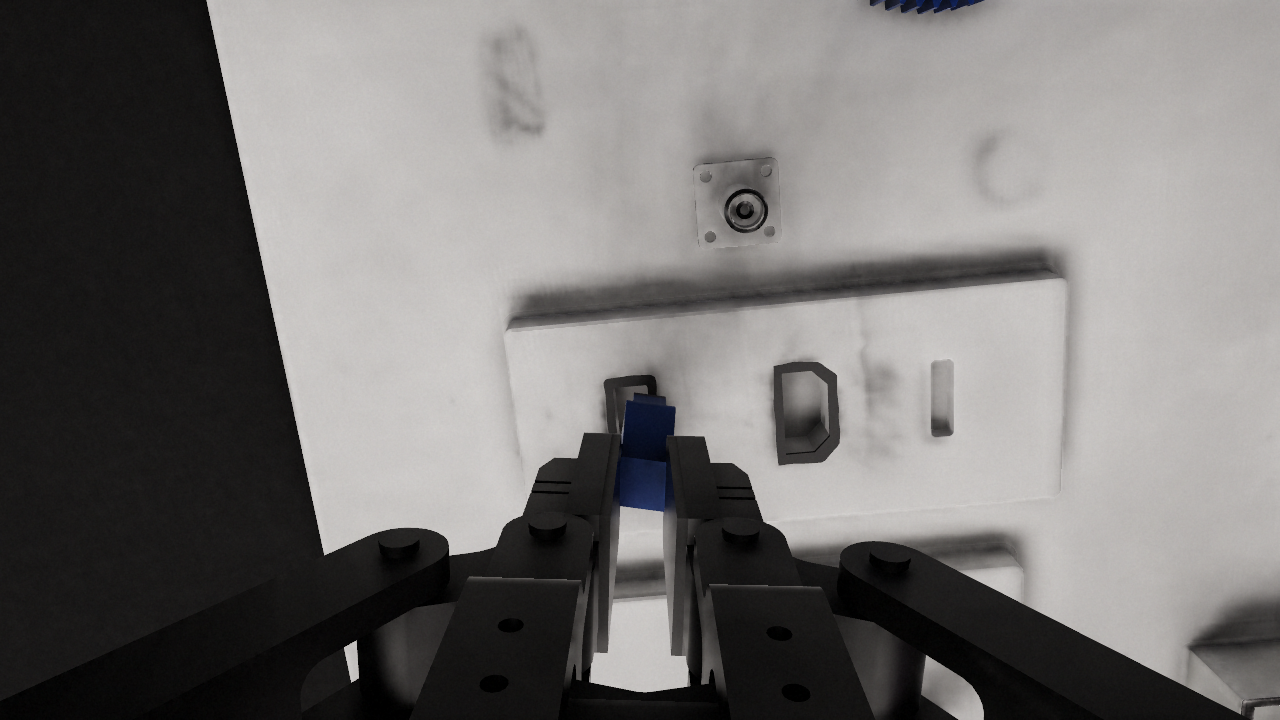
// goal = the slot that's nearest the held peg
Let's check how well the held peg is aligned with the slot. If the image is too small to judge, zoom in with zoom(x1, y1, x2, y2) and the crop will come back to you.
zoom(580, 350, 750, 520)
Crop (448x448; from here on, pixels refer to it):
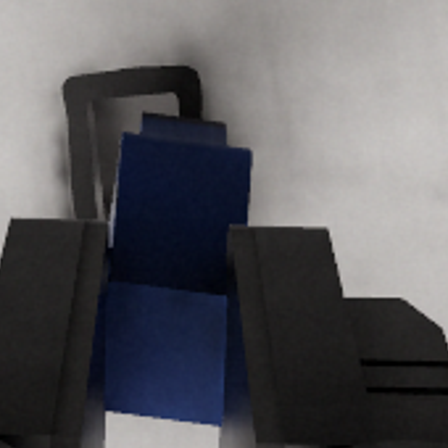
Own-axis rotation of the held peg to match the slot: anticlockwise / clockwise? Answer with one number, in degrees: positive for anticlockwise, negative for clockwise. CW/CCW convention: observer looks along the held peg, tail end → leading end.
13.4
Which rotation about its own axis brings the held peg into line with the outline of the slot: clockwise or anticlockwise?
anticlockwise
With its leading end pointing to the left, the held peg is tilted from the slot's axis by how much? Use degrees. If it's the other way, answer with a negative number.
-0.4
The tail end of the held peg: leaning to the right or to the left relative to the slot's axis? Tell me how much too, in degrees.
0.4° left
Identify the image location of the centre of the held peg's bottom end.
[168, 225]
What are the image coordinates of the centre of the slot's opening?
[142, 208]
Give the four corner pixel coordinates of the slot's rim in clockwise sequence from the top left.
[83, 99], [178, 91], [199, 315], [107, 323]
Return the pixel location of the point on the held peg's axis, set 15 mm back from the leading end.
[167, 295]
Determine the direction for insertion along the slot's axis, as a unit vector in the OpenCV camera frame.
[0.00, -0.27, 0.96]
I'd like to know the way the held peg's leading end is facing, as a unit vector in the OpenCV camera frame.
[0.01, -0.26, 0.97]
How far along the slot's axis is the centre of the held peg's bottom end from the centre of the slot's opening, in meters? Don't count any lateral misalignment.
0.0038 m
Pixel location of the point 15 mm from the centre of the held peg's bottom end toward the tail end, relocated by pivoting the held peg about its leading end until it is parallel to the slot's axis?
[168, 297]
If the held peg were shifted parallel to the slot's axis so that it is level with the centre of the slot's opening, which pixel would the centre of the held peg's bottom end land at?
[168, 209]
